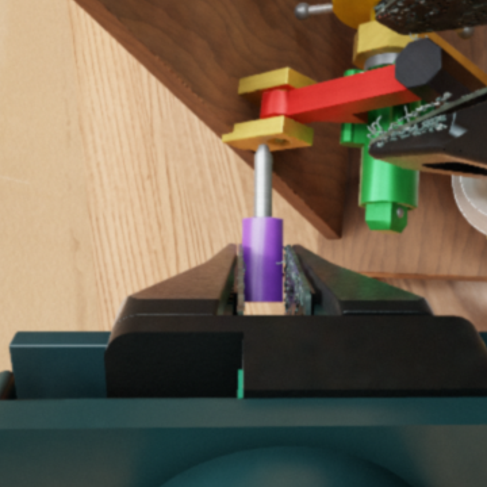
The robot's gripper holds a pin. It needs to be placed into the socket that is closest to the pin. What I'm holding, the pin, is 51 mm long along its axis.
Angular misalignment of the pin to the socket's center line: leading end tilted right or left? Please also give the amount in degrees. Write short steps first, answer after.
Leading end at (263, 144)
50 mm back along its center line: (261, 299)
If it were straight, that would be at (248, 298)
The difference has a component of 13.8 px right
At about 3.19 px/mm, that's 13.8 / 3.19 = 4.3 mm
Its rear end leans asin(4.3 / 50) = 5° that way, so its leading end points left
So: Left, 5 degrees
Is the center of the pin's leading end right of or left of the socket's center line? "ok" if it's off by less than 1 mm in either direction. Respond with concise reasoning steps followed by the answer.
Leading end at (263, 144), socket at (279, 141)
Gap along the axis ≈ 1.4 mm
Pushed straight in, it lands at (263, 140)
Its miss has a component of 15.5 px left
Scale that way ≈ 3.0 px/mm
Offset = 15.5 / 3.0 = 5.2 mm
So: Left
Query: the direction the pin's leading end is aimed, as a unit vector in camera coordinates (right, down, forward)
[0.00, -0.97, 0.24]
